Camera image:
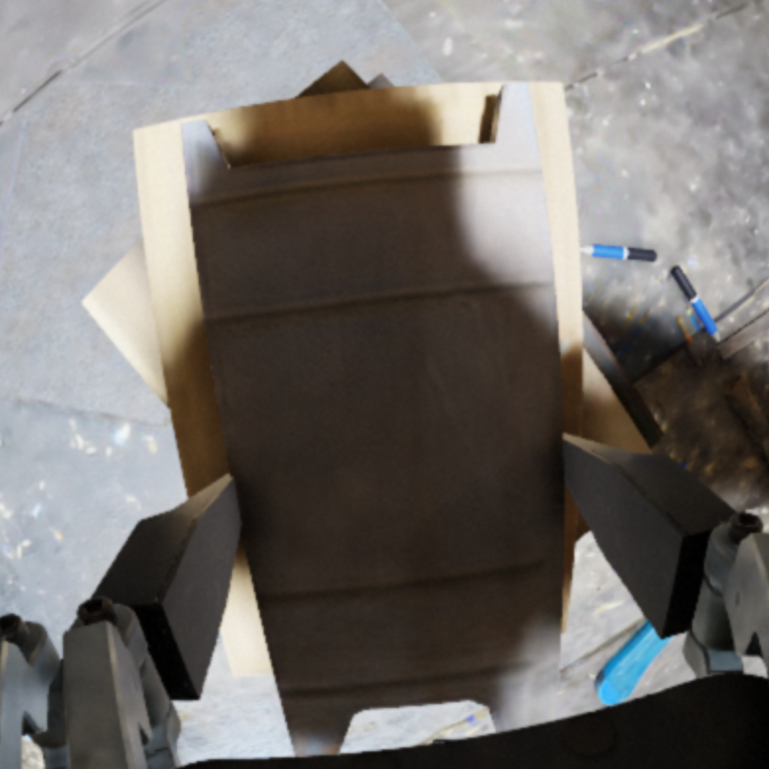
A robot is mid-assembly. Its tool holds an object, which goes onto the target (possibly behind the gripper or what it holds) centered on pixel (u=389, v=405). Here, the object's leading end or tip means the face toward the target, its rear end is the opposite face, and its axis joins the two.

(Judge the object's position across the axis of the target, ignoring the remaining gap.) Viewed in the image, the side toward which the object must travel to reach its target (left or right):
Left

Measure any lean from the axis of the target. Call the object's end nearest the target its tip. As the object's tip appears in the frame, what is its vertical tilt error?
Tip tilted down

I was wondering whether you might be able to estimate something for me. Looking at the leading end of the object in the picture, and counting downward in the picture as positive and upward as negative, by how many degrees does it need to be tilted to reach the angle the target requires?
-7°

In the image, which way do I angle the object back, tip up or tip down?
Tip up

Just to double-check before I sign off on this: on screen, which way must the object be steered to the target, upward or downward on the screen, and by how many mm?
Upward, 7.4 mm
